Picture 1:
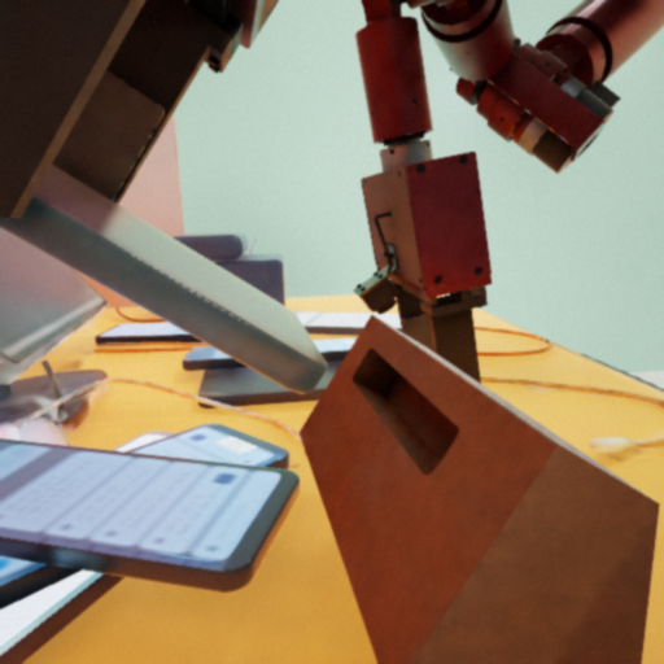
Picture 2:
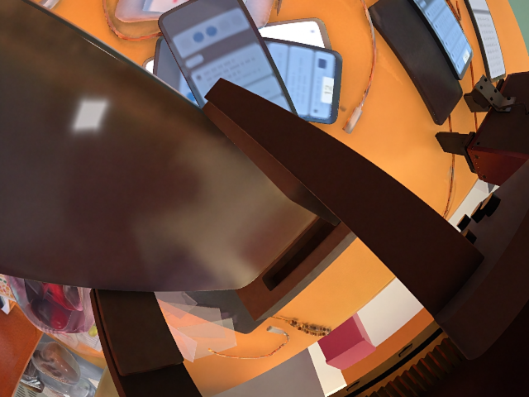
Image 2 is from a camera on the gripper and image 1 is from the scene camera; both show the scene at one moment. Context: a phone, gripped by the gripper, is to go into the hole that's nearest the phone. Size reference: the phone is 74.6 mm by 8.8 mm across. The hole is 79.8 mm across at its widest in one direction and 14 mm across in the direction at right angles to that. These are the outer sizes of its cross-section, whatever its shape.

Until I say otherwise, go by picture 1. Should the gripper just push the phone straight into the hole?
Yes. It's lined up and straight, so guide it straight in.
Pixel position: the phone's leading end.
(303, 348)
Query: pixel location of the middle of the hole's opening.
(392, 398)
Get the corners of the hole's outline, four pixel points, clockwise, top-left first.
(370, 346), (460, 429), (428, 480), (350, 378)
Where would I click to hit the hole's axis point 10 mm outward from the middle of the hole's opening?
(365, 383)
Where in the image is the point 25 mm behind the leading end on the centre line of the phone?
(226, 303)
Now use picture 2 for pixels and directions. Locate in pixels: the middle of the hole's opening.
(300, 250)
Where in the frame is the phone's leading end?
(279, 246)
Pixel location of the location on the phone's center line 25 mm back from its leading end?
(257, 242)
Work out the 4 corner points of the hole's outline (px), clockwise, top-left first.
(332, 204), (345, 216), (270, 291), (260, 278)
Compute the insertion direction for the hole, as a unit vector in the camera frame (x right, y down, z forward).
[0.54, 0.27, 0.80]
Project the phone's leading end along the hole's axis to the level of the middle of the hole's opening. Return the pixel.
(300, 250)
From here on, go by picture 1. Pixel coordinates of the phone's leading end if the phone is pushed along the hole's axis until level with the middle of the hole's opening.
(392, 398)
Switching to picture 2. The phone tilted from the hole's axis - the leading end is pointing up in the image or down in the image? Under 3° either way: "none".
none
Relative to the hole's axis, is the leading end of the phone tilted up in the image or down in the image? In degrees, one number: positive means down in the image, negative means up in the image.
-1
